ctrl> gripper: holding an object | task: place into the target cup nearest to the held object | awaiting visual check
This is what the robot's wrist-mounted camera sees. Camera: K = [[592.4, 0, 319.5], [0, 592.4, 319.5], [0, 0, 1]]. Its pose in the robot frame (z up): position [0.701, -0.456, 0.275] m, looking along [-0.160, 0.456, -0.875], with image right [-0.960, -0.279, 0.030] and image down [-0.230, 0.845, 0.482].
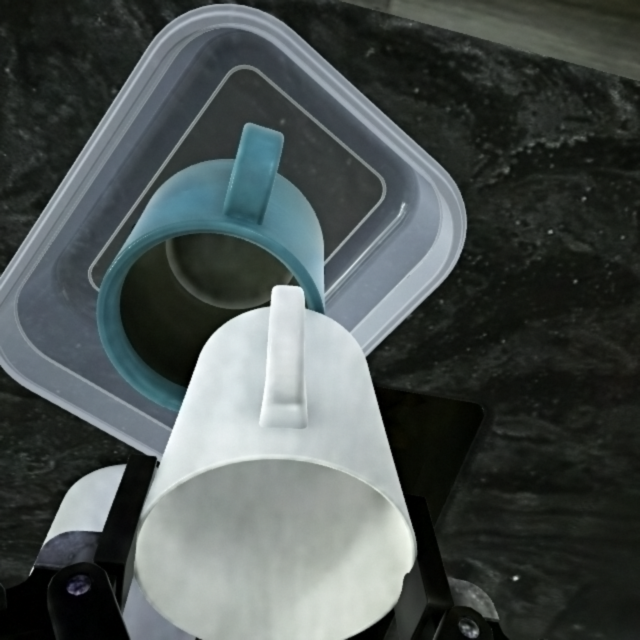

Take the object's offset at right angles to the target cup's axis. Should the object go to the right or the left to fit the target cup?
It should go to the left.
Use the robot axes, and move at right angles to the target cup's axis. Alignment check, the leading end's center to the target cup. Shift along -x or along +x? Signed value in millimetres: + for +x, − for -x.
30.0
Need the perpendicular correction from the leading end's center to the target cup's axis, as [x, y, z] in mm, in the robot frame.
[30.0, -14.7, 0.0]
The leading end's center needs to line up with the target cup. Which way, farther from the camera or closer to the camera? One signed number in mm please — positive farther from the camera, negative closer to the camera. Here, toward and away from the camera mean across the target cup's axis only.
-17.8
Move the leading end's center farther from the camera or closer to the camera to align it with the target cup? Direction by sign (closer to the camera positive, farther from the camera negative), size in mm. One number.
17.8
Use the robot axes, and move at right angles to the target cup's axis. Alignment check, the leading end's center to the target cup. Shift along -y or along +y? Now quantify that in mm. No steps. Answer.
-y, 14.7 mm
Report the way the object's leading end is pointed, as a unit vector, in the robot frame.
[0.00, 0.01, -1.00]
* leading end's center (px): [282, 382]
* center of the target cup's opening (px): [212, 329]
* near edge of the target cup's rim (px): [222, 232]
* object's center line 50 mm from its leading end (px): [279, 475]
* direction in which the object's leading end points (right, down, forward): [-0.03, -0.47, 0.88]
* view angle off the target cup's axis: 31°
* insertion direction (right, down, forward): [-0.03, -0.48, 0.88]
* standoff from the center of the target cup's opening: 1.2 mm
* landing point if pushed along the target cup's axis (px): [282, 380]
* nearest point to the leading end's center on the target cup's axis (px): [211, 331]
